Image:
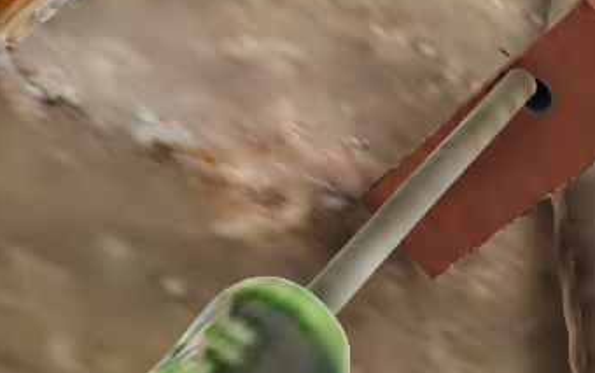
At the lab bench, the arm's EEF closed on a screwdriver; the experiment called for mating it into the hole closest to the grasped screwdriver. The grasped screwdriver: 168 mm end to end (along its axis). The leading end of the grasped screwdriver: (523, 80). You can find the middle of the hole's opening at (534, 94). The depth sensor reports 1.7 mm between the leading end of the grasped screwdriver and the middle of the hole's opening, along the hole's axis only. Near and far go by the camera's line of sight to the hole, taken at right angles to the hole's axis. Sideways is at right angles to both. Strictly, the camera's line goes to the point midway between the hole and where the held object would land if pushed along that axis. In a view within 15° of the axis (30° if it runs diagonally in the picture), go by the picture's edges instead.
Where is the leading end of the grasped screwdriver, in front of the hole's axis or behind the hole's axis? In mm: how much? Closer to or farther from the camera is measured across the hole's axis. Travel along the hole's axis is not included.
In front, 1.9 mm
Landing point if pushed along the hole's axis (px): (528, 76)
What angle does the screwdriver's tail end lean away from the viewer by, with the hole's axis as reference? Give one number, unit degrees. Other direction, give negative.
-1
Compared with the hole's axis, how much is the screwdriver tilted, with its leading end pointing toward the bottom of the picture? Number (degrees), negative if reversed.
-1
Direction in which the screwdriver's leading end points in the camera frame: [0.60, -0.56, 0.58]
